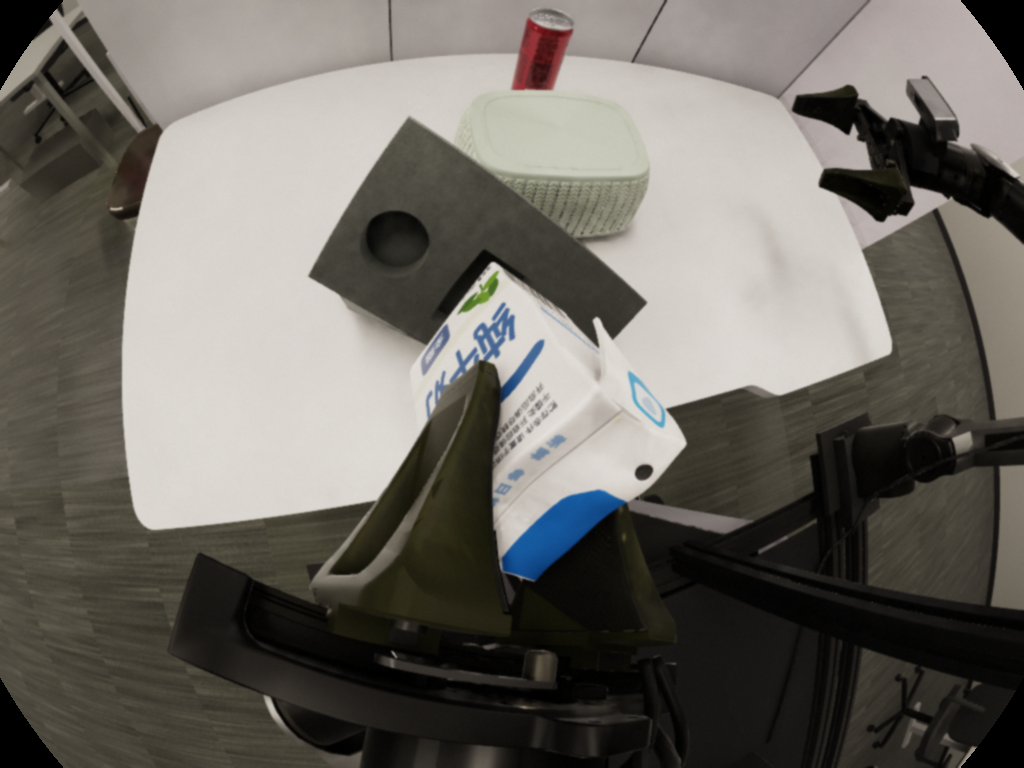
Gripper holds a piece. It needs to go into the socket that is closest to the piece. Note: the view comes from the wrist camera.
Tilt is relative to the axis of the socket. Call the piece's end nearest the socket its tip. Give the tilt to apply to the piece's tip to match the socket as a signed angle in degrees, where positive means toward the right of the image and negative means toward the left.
+4.7°

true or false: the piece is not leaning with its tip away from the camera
false

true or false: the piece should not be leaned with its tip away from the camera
true

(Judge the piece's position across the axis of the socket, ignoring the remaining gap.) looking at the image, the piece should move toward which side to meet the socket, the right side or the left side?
the right side

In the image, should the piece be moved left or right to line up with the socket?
Right

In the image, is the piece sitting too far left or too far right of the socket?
Left

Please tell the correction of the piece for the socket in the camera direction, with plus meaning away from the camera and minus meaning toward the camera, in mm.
+26 mm
